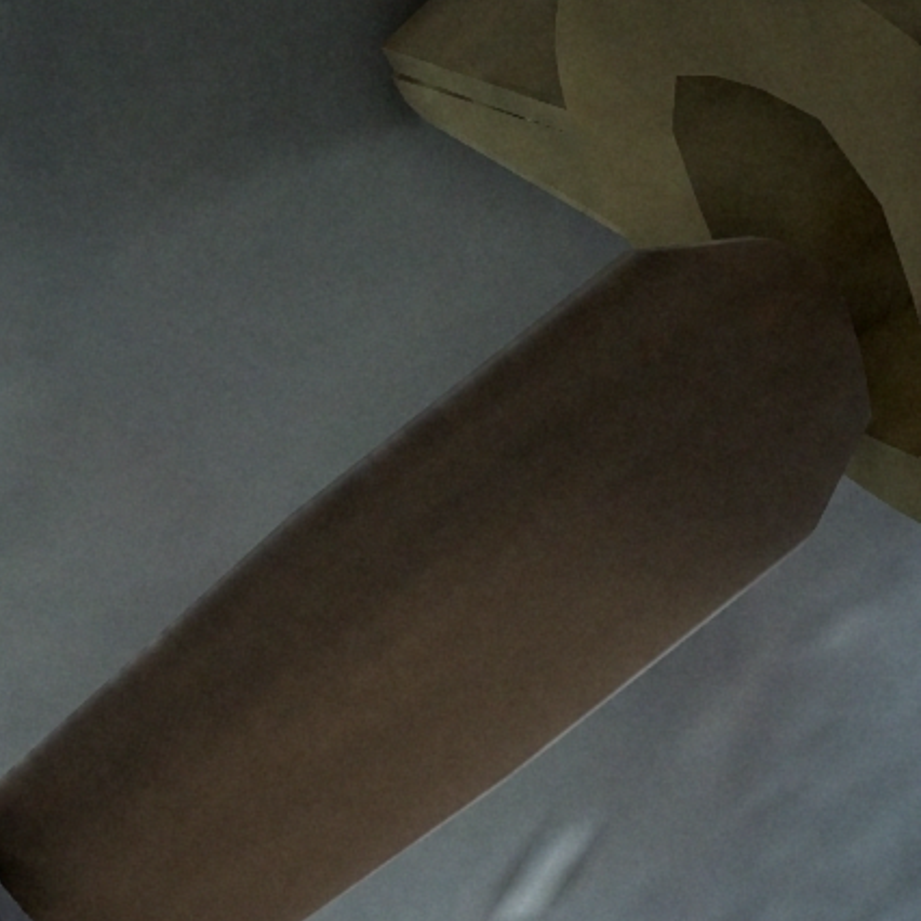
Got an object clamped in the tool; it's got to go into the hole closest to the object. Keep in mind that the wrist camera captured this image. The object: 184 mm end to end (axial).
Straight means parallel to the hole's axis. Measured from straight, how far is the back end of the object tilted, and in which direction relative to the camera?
4.7°, toward the camera
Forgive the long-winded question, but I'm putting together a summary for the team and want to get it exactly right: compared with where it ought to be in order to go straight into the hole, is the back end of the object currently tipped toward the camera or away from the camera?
Toward
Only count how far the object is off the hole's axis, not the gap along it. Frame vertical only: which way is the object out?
Toward the bottom
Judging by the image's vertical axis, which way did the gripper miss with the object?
Down
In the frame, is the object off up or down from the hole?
down
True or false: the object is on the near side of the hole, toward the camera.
False
